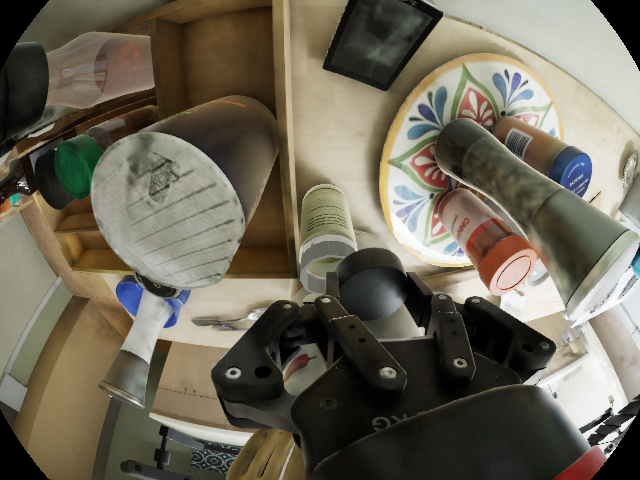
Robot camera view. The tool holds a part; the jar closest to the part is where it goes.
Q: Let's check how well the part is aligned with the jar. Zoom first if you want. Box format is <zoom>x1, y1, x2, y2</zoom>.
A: <zoom>240, 140, 460, 360</zoom>
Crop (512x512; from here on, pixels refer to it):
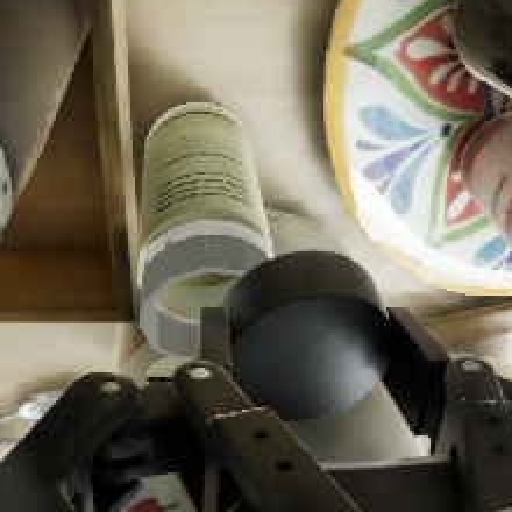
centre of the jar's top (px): (212, 321)
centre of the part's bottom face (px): (298, 318)
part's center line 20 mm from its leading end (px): (311, 365)
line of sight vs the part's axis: 42 degrees
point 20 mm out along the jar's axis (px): (216, 372)
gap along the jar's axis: 5 mm
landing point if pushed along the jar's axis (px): (296, 307)
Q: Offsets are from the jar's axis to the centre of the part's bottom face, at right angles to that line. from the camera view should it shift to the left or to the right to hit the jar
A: to the left
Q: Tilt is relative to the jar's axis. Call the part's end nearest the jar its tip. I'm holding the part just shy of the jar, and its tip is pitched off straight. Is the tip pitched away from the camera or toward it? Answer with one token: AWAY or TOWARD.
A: AWAY
